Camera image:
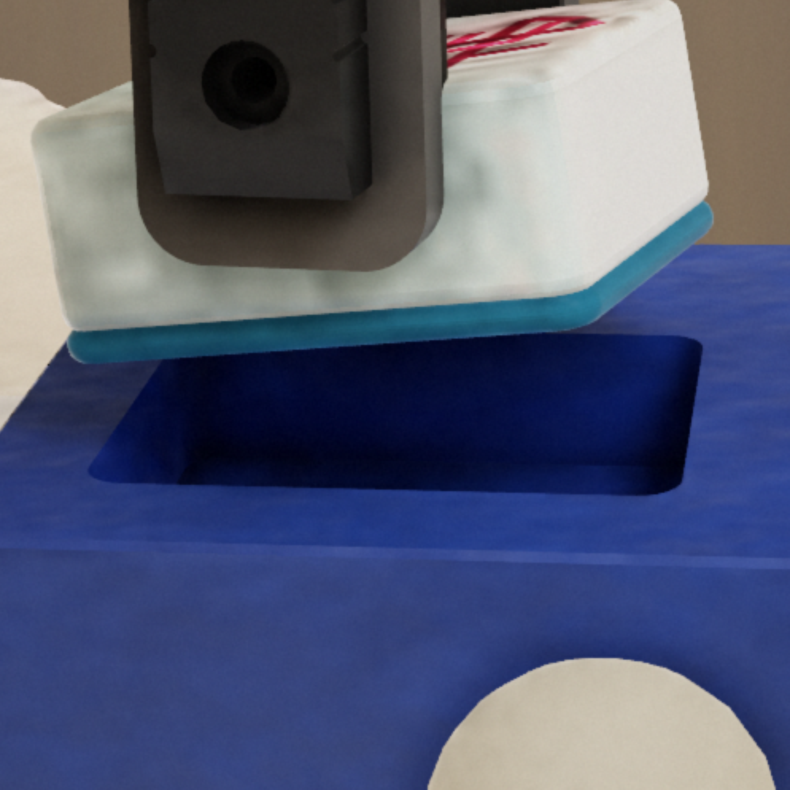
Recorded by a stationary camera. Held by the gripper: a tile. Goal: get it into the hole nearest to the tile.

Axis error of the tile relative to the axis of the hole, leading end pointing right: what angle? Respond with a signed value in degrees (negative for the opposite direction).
6.9
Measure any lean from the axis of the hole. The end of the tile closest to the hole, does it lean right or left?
It leans right.
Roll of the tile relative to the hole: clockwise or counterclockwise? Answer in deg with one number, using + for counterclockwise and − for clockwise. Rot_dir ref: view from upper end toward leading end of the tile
-13.5
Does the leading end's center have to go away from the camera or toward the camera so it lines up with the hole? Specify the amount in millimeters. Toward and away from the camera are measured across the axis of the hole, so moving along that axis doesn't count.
Toward, 0.5 mm
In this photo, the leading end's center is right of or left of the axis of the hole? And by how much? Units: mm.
Left, 0.2 mm
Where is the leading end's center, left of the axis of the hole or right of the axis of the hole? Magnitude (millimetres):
Left, 0.2 mm
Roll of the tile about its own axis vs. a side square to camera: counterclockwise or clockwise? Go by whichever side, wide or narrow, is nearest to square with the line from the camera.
Clockwise
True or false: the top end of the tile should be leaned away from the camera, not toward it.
False
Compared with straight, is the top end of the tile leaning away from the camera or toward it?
Away
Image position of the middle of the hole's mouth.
(414, 406)
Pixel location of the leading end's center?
(407, 296)
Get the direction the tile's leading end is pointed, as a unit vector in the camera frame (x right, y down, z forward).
[0.16, 0.98, 0.14]
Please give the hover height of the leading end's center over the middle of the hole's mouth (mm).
9.0 mm
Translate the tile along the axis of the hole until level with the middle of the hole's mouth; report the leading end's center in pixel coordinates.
(411, 404)
